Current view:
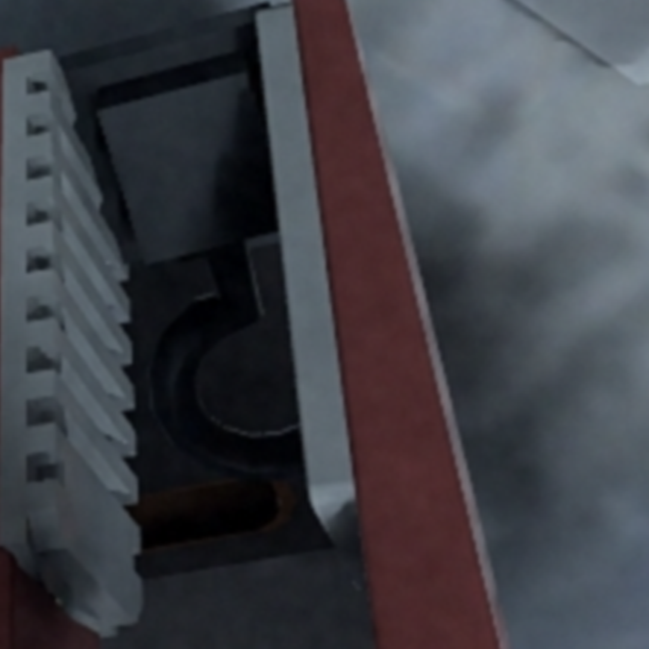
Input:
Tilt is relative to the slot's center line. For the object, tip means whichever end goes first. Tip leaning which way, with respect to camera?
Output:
Toward the camera.
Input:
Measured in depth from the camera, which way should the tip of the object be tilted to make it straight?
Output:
Away from the camera
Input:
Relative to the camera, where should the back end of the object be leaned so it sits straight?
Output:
Toward the camera
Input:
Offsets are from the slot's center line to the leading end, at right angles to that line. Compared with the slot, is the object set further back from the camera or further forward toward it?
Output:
Further forward
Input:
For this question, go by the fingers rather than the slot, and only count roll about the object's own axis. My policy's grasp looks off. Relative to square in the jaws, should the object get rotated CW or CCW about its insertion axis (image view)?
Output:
CW
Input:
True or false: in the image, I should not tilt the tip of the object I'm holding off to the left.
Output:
True
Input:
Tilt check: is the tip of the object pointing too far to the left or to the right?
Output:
left
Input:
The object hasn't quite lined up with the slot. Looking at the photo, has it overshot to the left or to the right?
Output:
It has overshot to the right.
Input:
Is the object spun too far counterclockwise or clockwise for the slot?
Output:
Counterclockwise
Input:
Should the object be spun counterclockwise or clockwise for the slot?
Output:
Clockwise
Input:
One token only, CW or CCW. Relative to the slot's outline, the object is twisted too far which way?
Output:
CCW
